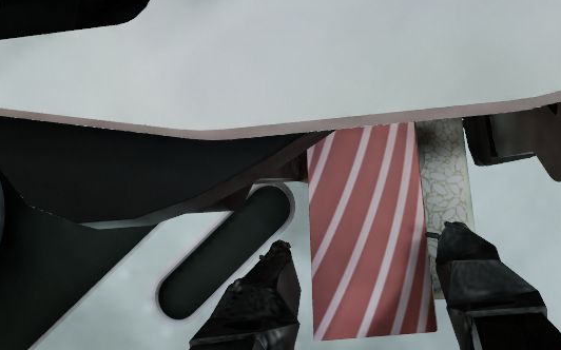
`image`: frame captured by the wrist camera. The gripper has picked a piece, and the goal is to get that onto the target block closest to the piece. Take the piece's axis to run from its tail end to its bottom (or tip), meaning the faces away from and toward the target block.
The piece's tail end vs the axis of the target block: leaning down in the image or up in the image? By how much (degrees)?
5.5° up
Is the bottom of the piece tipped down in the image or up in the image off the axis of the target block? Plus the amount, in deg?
5.5° down
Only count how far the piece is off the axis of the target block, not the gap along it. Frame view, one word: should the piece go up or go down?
up
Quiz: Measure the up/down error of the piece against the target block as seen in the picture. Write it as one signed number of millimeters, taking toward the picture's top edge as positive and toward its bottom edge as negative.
-5 mm
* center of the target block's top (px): (392, 154)
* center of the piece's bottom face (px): (368, 170)
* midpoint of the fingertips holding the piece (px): (367, 237)
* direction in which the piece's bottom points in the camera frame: [0.20, 0.33, 0.92]
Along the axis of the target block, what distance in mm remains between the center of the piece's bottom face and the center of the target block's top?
Unclear from nearly end-on: probably 0 to 12 mm. A look from the side would settle it.
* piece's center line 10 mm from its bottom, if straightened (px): (363, 161)
